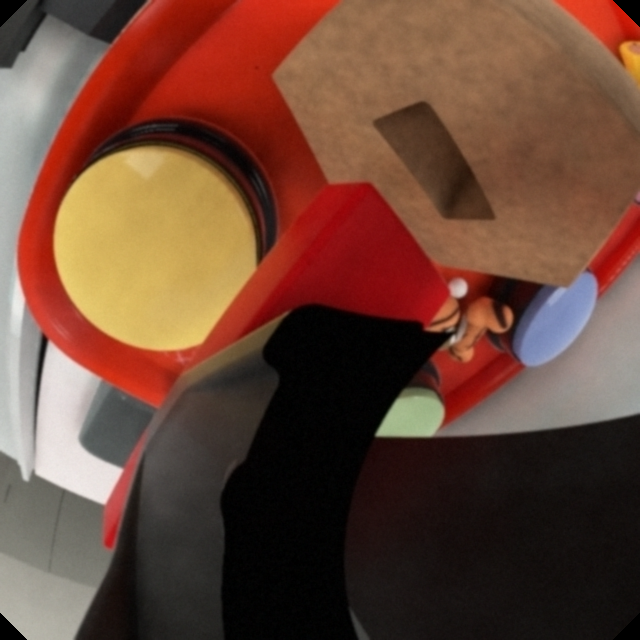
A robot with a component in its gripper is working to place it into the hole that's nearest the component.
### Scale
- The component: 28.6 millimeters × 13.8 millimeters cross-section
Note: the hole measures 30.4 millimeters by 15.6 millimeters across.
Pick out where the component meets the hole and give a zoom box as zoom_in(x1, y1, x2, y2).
zoom_in(230, 10, 570, 350)
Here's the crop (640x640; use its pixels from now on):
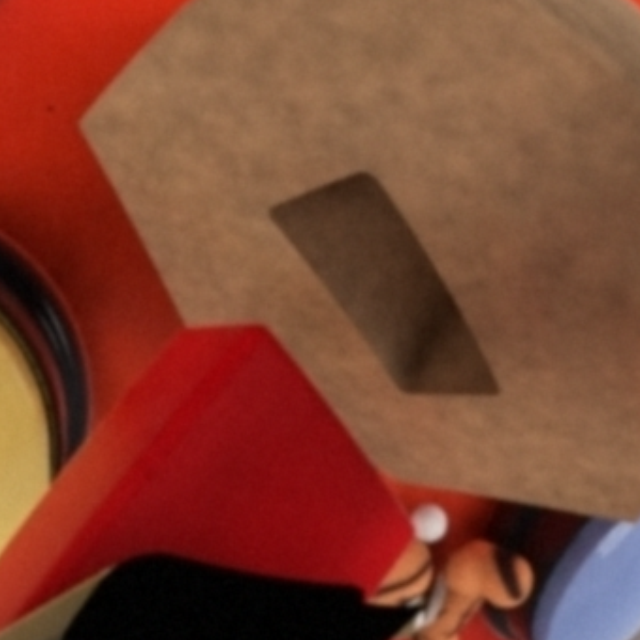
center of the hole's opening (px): [391, 299]
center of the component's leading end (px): [312, 427]
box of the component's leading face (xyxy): [182, 314, 425, 533]
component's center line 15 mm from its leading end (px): [216, 550]
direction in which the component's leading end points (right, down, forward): [0.62, -0.79, -0.03]
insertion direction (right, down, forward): [0.55, -0.83, 0.09]
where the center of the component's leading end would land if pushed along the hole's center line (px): [393, 299]
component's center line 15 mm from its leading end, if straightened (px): [229, 556]
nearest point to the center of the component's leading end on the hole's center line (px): [311, 427]
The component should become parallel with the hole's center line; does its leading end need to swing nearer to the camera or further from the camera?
further
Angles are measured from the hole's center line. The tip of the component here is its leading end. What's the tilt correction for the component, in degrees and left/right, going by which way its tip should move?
5° left
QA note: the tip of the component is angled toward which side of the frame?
Right
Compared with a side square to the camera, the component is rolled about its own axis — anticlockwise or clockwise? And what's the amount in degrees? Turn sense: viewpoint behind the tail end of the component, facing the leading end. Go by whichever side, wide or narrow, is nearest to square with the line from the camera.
clockwise, 35°
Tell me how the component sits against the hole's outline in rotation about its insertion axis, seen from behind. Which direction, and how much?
Clockwise, 2 degrees
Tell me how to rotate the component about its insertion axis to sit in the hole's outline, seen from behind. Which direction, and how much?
Counterclockwise, 2 degrees
